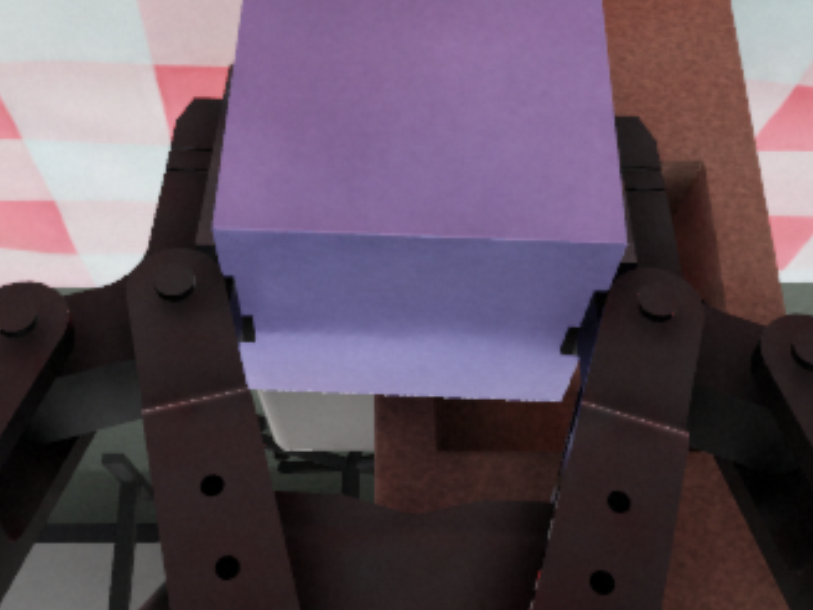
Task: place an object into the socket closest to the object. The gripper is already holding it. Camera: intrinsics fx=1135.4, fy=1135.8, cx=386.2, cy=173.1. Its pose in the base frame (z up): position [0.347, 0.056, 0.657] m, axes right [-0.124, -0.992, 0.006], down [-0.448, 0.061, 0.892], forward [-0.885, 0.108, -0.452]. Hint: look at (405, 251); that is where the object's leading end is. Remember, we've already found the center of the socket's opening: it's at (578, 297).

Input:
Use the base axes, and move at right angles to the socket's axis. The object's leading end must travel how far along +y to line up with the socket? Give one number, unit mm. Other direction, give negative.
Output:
-31.6

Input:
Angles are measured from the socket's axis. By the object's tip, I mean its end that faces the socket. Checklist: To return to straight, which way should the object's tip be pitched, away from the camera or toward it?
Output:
The tip should be pitched 6° away from the camera.

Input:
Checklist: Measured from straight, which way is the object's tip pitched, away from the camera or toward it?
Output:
The tip is pitched 6° toward the camera.

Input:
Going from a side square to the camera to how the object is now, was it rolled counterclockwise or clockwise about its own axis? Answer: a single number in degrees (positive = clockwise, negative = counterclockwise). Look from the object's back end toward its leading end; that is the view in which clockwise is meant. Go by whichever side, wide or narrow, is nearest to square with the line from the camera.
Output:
-4

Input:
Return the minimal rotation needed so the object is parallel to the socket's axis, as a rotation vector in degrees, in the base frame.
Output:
[-1, -6, 1]

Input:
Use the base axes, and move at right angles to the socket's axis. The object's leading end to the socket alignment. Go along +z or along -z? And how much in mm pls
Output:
+z, 2.9 mm

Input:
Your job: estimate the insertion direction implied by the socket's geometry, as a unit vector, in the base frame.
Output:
[-0.99, 0.14, 0.00]

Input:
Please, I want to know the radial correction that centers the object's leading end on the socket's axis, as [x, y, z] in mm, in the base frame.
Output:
[-4.3, -31.6, 2.9]

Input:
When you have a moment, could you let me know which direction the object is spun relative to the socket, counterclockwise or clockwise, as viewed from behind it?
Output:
Clockwise

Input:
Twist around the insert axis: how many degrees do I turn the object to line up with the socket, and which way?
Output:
2°, counterclockwise

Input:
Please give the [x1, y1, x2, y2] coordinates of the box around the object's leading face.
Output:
[244, 120, 561, 403]

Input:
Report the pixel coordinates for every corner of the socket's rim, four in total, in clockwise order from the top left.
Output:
(427, 160), (704, 160), (748, 452), (435, 453)

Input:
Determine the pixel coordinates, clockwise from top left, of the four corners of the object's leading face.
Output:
(271, 120), (544, 130), (561, 403), (244, 392)

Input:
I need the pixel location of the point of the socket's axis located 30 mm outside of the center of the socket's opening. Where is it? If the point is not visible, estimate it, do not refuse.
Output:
(609, 230)

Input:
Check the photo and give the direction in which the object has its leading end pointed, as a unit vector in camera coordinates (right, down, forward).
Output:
[-0.03, 0.55, 0.84]

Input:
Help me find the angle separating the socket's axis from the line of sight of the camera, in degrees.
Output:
23°

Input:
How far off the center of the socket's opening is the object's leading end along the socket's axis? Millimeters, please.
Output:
14.6 mm

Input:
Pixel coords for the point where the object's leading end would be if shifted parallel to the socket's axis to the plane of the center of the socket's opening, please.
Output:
(403, 283)
